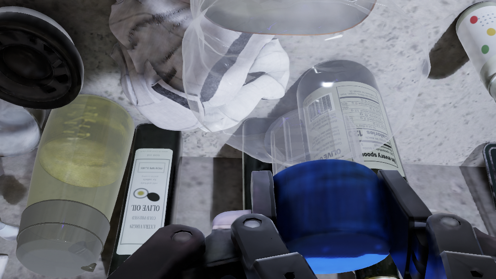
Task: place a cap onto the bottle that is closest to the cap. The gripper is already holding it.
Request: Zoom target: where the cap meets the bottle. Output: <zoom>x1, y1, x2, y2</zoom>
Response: <zoom>250, 99, 430, 279</zoom>
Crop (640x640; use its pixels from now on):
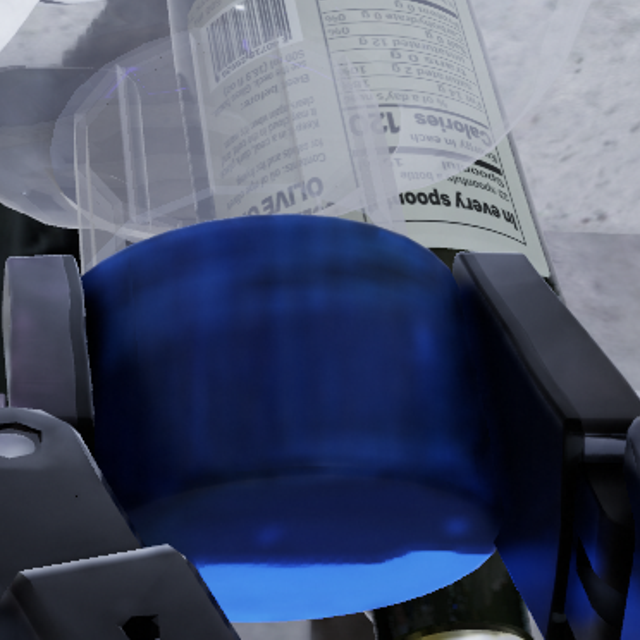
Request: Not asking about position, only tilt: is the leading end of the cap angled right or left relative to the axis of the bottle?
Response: right
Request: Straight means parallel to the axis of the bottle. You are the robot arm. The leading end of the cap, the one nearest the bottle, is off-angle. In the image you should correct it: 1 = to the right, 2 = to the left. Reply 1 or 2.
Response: 2
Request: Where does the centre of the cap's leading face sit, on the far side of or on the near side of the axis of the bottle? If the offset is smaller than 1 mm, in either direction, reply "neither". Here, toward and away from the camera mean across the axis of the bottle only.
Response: near side
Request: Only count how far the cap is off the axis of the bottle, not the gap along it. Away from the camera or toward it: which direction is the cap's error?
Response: Toward the camera.
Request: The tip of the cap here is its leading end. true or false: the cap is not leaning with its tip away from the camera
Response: true
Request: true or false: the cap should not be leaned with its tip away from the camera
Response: false
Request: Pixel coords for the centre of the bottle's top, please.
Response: (245, 286)
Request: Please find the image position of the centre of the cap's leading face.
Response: (253, 313)
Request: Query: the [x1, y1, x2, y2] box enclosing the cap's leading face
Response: [53, 207, 458, 400]
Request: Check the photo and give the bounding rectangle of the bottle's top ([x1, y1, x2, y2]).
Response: [82, 183, 408, 375]
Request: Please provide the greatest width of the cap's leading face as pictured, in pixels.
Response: 406
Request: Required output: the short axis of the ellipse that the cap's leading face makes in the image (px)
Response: 188
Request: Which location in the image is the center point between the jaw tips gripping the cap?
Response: (253, 342)
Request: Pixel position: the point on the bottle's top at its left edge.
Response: (81, 308)
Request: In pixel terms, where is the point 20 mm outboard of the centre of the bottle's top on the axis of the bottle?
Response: (268, 445)
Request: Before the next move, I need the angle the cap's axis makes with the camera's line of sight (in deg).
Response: 62
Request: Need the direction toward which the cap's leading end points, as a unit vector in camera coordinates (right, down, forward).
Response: [-0.01, -0.83, 0.56]
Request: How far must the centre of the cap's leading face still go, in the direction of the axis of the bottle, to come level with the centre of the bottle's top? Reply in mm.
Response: 7.4 mm
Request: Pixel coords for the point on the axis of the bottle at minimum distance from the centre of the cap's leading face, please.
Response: (253, 342)
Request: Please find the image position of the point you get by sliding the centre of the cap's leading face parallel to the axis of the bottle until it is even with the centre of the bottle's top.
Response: (245, 257)
